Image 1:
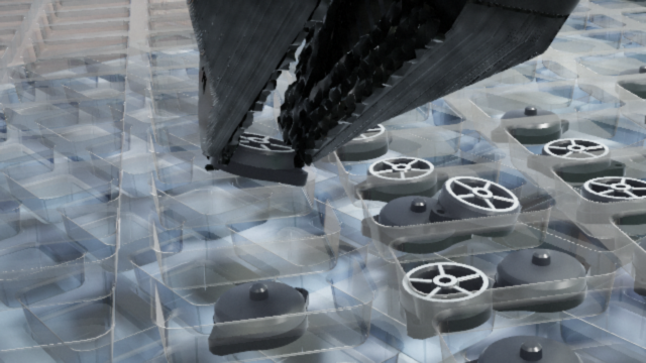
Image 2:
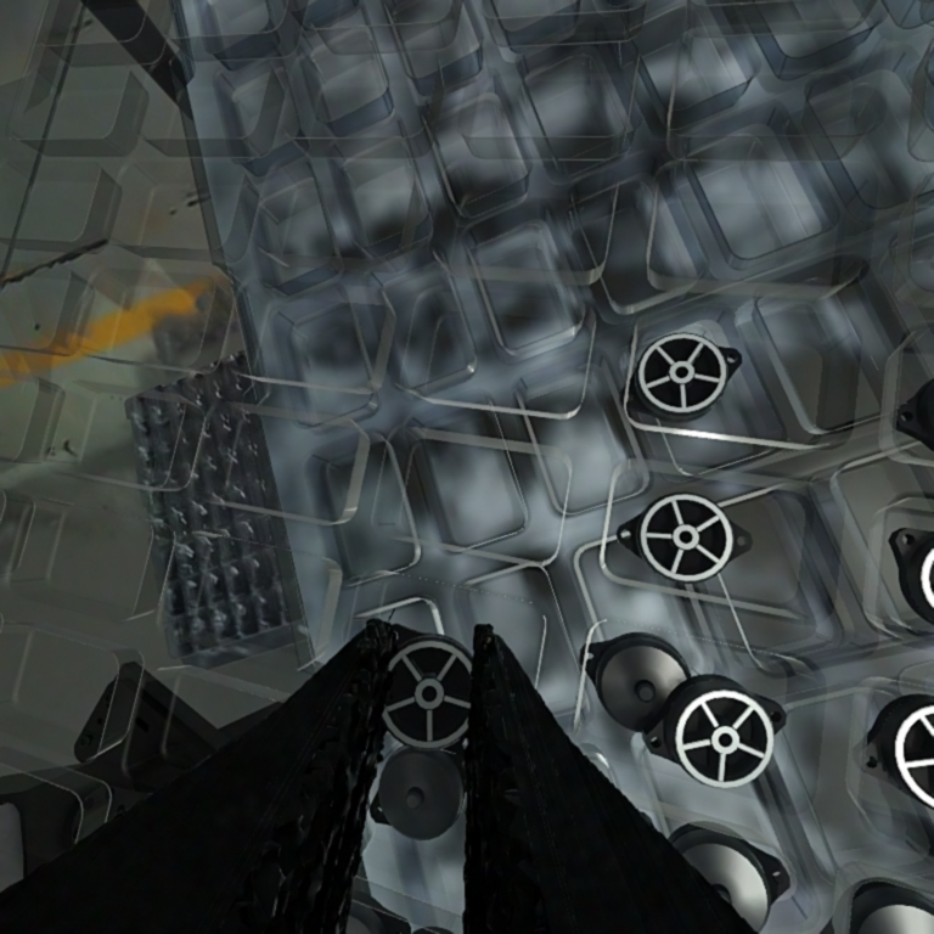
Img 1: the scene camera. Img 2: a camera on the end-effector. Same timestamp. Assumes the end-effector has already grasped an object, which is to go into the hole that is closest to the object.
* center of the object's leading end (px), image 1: (252, 169)
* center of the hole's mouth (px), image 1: (244, 219)
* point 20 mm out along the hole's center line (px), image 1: (237, 136)
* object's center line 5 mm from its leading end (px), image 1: (257, 147)
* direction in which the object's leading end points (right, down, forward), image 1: [-0.20, 0.96, 0.21]
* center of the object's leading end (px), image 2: (429, 686)
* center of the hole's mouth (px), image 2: (441, 647)
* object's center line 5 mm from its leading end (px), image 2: (429, 692)
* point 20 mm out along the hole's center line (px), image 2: (410, 666)
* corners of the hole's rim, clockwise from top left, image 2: (363, 565), (551, 605), (529, 739), (339, 686)
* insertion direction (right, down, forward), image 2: [0.23, 0.16, 0.96]
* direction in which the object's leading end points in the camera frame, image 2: [-0.05, 0.21, 0.98]
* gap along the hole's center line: 13.6 mm
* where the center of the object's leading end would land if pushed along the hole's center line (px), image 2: (448, 671)
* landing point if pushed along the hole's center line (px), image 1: (257, 225)
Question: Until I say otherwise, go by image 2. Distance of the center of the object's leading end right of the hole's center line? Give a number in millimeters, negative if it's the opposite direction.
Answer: 1.6
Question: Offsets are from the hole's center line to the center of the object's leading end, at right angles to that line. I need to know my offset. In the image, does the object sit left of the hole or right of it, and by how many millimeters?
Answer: Right of it, 1.6 mm
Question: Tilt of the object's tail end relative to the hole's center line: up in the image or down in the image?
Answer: up
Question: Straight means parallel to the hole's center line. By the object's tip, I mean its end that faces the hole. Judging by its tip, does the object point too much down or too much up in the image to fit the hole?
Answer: down
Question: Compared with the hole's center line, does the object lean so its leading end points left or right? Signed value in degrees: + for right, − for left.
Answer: -16.1
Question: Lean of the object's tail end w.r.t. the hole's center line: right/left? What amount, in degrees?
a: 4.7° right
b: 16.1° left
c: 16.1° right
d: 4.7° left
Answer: c
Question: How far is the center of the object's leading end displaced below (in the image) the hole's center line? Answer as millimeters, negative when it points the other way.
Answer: 4.8
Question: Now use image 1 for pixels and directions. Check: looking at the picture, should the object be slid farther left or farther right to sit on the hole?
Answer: Farther left
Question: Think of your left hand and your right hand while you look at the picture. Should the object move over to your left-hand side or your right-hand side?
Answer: It should move over to the left-hand side.
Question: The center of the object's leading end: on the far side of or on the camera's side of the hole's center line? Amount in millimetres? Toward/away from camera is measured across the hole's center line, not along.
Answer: camera's side, 4.2 mm
